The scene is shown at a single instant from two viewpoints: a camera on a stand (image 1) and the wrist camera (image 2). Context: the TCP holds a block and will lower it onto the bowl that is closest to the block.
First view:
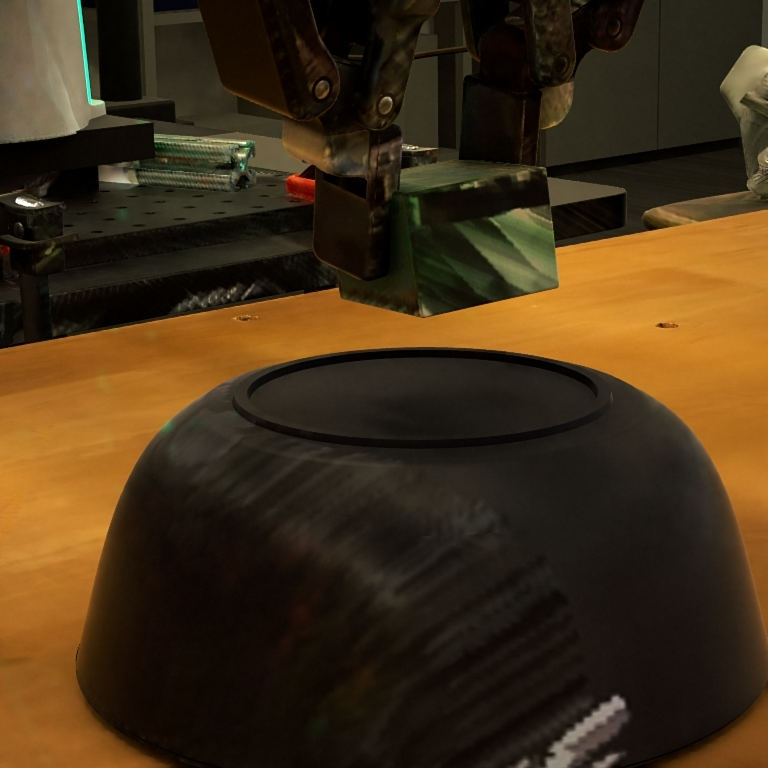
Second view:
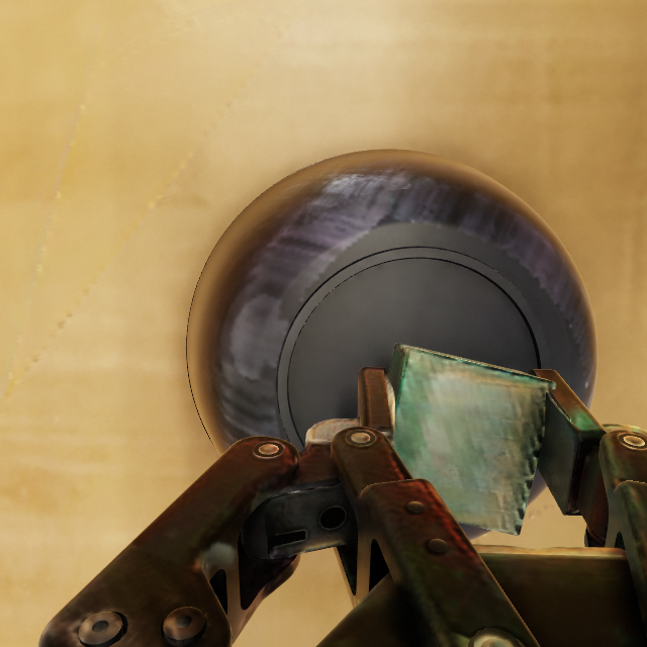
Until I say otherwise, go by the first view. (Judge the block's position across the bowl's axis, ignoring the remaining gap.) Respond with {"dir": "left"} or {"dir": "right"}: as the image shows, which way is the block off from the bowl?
{"dir": "right"}
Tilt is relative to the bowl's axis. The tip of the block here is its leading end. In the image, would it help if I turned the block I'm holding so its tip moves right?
No
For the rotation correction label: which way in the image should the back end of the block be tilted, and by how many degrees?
Right, 6.0°
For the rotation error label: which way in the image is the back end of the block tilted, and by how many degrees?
Left, 6.0°
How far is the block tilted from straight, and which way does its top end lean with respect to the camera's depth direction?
1.6 degrees, top end away from the camera
